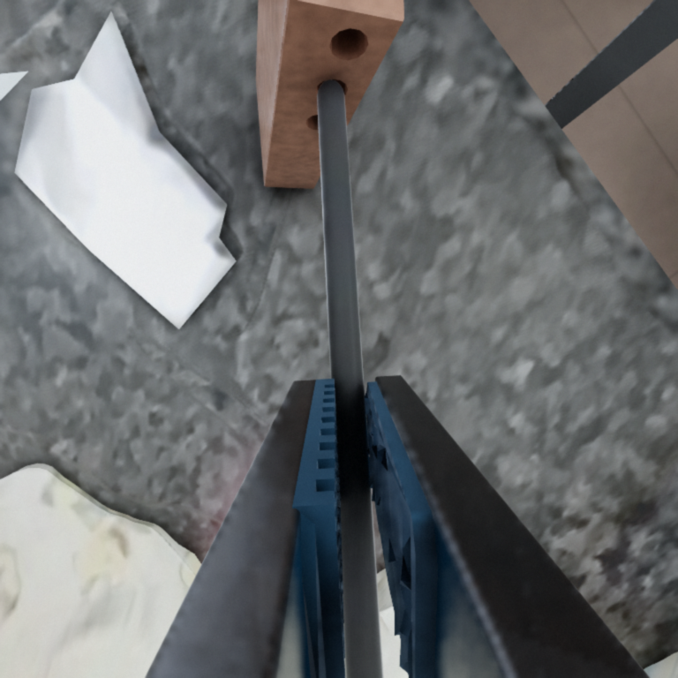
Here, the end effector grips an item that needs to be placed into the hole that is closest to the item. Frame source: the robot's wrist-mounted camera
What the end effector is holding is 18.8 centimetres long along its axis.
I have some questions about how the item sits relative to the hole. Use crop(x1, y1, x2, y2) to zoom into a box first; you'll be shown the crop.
crop(250, 20, 440, 210)
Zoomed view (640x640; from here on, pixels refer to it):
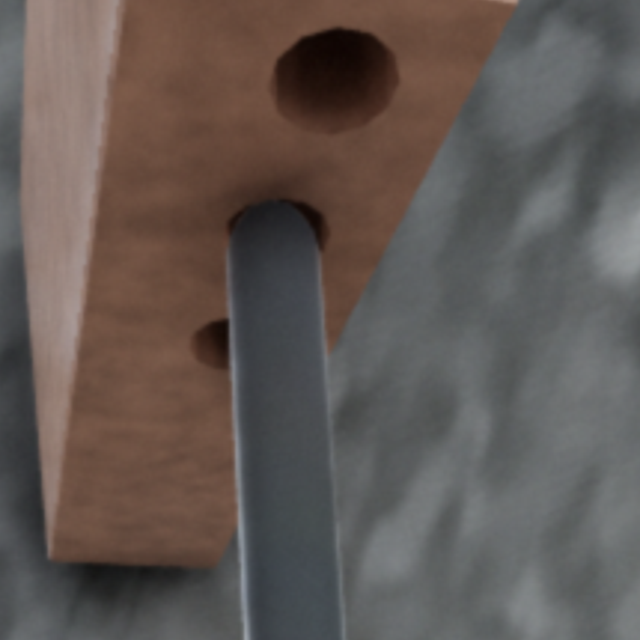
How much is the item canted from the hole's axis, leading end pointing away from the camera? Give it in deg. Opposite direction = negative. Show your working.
If it were straight, the item would be seen about 58° from end-on
It's seen about 42° from end-on
Its back end leans 58 - 42 = 16° toward the camera, so its leading end points away from the camera
Final answer: 16
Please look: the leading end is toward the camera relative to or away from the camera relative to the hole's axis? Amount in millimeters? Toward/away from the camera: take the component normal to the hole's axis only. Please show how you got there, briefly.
Leading end at (271, 235), hole at (276, 237)
Gap along the axis ≈ 1.6 mm
Pushed straight in, it lands at (270, 213)
Its miss has a component of 23.9 px toward the camera
Scale that way ≈ 8.29 px/mm
Offset = 23.9 / 8.29 = 2.9 mm
Final answer: toward, 2.9 mm
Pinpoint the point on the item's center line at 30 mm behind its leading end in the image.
(290, 567)
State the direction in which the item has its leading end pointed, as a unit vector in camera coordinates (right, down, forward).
[-0.05, -0.98, 0.18]
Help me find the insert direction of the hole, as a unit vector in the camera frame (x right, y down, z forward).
[-0.06, -0.99, -0.11]
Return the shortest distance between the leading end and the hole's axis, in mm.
2.9 mm
